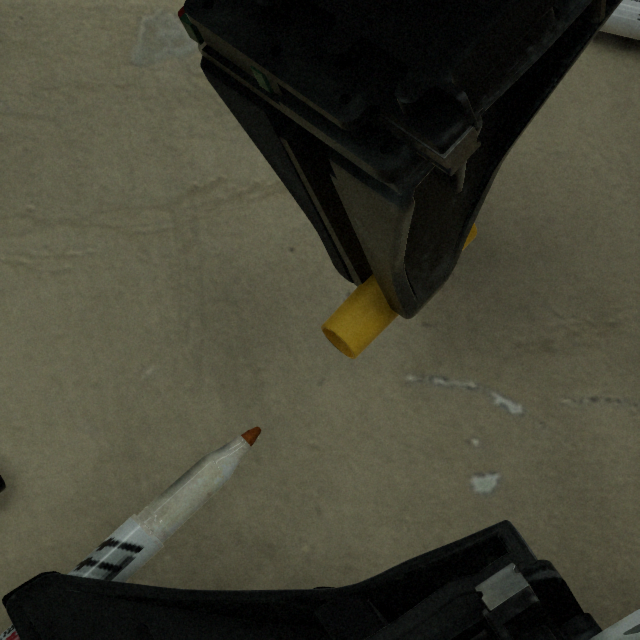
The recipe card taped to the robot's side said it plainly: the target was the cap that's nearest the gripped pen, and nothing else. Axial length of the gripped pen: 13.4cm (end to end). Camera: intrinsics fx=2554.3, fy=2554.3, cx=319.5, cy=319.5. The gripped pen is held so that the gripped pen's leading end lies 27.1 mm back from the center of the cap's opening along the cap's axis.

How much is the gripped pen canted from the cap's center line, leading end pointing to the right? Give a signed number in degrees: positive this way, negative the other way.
4
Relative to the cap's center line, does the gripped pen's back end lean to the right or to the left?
Left
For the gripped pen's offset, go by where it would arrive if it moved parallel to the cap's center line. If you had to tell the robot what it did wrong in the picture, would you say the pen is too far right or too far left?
I'd say it's too far right.
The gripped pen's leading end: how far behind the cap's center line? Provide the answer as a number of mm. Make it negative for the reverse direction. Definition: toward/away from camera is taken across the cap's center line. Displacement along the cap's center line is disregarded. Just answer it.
-2.6
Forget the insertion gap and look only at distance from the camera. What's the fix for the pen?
Move it away from the camera.
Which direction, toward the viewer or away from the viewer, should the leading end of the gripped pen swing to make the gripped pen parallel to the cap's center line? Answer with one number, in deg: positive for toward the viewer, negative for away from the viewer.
-3
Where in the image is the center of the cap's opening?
(338, 342)
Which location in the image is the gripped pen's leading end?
(260, 427)
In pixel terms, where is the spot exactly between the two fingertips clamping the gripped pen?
(79, 587)
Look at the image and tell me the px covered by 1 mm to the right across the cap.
4.4
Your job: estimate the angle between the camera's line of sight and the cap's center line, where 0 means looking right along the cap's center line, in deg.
78
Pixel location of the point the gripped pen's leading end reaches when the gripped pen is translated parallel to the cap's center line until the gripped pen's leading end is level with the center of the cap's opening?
(341, 342)
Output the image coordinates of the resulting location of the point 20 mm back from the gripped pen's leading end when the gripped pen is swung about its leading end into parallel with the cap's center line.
(198, 491)
